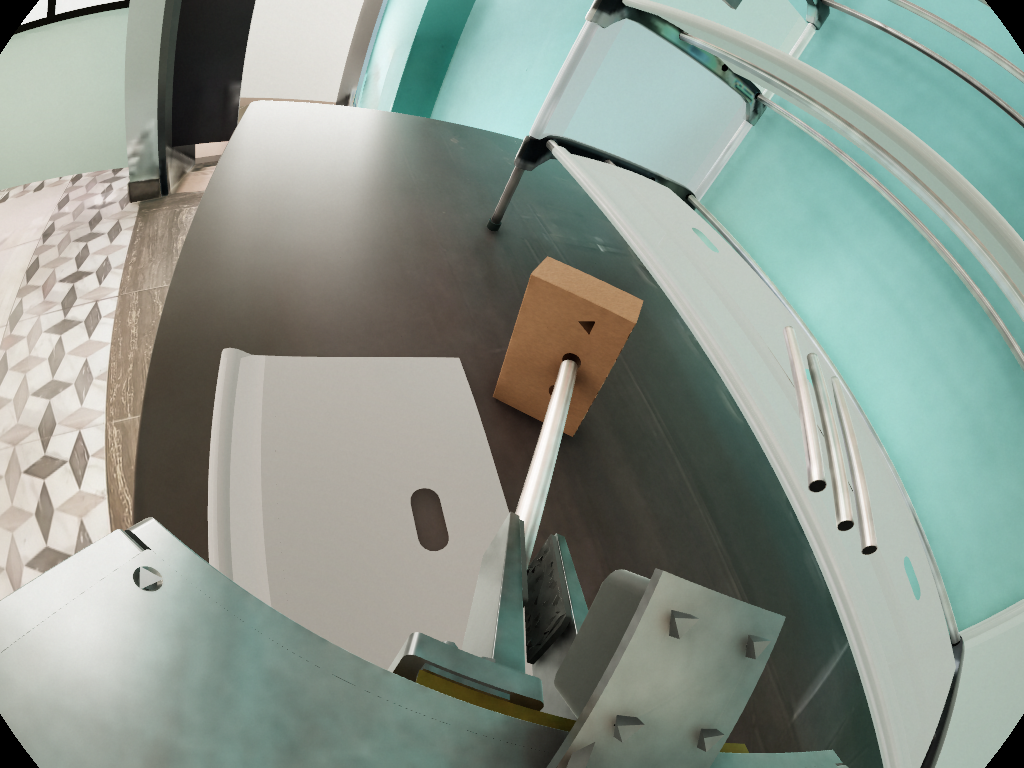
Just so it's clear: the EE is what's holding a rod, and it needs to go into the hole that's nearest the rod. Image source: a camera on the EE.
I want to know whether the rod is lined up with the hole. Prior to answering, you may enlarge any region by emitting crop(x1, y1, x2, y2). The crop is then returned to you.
crop(520, 330, 620, 430)
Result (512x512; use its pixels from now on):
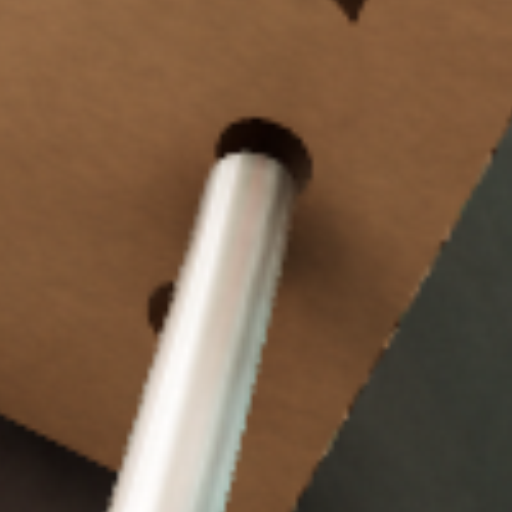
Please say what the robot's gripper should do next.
Swing the rod's back end 7° left and 6° away from the camera, pivoting on its leading end. Shift the rod 4 mm toward the camera. Then guide it straight in.
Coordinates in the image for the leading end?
(251, 191)
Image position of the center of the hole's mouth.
(263, 160)
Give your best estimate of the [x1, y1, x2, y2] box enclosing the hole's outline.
[215, 118, 312, 202]
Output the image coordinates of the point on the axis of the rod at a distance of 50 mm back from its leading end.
(184, 441)
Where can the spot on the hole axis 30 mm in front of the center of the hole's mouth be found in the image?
(187, 304)
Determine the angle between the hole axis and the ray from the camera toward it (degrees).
38°
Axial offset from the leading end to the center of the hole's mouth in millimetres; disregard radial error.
1 mm
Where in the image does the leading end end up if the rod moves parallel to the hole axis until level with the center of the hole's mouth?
(254, 184)
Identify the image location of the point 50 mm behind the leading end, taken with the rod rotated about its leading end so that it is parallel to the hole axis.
(114, 448)
